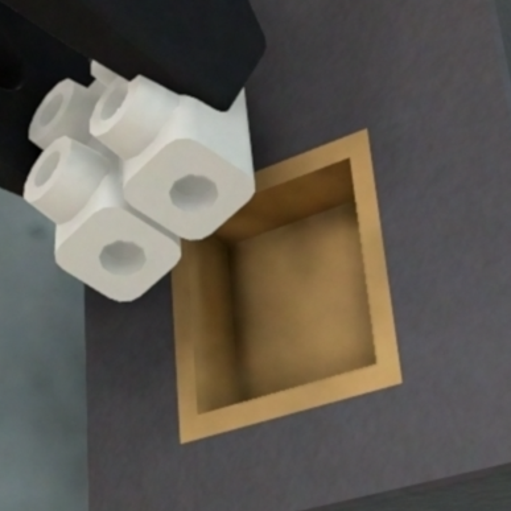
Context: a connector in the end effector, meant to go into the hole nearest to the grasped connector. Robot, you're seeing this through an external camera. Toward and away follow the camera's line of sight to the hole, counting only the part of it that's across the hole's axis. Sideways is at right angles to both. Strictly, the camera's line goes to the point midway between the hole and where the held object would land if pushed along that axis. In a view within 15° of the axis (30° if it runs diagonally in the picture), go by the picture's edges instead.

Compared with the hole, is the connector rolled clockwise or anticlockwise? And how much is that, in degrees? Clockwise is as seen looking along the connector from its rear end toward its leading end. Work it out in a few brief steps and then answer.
Across its leading end, its midline runs from (127, 233) to (255, 115)
Matched to the hole, that would run from (128, 218) to (254, 131)
So it's rolled about 14° anticlockwise
So: Anticlockwise, 14°
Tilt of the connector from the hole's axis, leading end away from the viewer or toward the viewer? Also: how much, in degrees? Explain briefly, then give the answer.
Leading end at (189, 176)
10 mm back along its center line: (115, 128)
If it were straight, that would be at (131, 138)
The difference has a component of 23.8 px away from the viewer
At about 6.65 px/mm, that's 23.8 / 6.65 = 3.6 mm
Its rear end leans asin(3.6 / 10) = 21° that way, so its leading end points toward the viewer
So: Toward, 21°
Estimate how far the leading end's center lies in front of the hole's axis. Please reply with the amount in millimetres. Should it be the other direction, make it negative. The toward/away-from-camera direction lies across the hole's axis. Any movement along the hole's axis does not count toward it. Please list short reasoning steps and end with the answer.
Leading end at (189, 176), hole at (273, 286)
Gap along the axis ≈ 16.2 mm
Pushed straight in, it lands at (272, 233)
Its miss has a component of 30.3 px away from the viewer
Scale that way ≈ 7.05 px/mm
Offset = 30.3 / 7.05 = 4.3 mm
So: -4.3
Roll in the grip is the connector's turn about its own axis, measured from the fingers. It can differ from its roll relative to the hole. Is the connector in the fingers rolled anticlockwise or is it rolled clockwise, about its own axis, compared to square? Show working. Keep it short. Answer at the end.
Across its leading end, its midline runs from (127, 233) to (255, 115)
Square in the fingers, that would run from (129, 217) to (254, 132)
So it's rolled about 15° anticlockwise
So: Anticlockwise
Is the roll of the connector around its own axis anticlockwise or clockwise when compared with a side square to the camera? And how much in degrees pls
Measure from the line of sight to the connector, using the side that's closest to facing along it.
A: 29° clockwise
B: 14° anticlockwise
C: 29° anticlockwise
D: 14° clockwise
A
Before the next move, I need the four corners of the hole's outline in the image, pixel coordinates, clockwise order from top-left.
(185, 219), (350, 157), (376, 363), (197, 415)
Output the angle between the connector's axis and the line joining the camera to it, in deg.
65°
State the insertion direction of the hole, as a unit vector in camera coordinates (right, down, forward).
[0.68, 0.40, 0.61]
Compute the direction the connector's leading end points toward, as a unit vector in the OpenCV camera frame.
[0.81, 0.51, 0.29]
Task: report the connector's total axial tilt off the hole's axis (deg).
21°
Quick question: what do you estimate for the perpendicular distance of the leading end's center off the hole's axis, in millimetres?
6.5 mm
